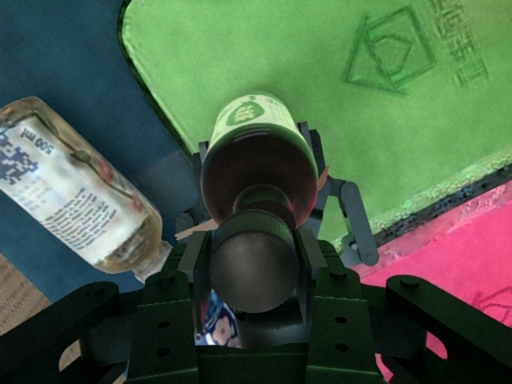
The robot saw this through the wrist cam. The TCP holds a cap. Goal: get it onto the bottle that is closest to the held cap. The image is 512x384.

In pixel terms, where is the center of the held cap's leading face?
[253, 247]

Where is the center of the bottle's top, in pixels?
[264, 229]

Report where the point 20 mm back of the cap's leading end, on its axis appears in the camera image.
[253, 270]

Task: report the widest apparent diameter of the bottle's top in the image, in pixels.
64 px

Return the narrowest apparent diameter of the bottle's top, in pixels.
57 px

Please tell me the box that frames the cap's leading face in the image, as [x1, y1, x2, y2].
[212, 208, 293, 283]

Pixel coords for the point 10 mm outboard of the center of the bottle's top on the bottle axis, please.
[265, 240]

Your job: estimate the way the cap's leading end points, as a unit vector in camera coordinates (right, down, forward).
[-0.01, -0.28, 0.96]

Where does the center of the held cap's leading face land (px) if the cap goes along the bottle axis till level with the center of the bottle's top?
[252, 231]

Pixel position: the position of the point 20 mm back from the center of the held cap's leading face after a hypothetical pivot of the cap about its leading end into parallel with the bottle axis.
[254, 275]

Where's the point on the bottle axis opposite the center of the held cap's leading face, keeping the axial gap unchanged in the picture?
[265, 245]

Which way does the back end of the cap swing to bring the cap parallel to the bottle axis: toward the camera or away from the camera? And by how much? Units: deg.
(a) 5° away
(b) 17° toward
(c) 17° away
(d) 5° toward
a

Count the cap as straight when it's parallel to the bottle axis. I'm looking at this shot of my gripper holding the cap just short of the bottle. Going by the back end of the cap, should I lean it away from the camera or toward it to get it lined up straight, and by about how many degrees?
Away from the camera, 5°

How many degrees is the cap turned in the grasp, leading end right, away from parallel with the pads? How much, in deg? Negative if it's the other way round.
0
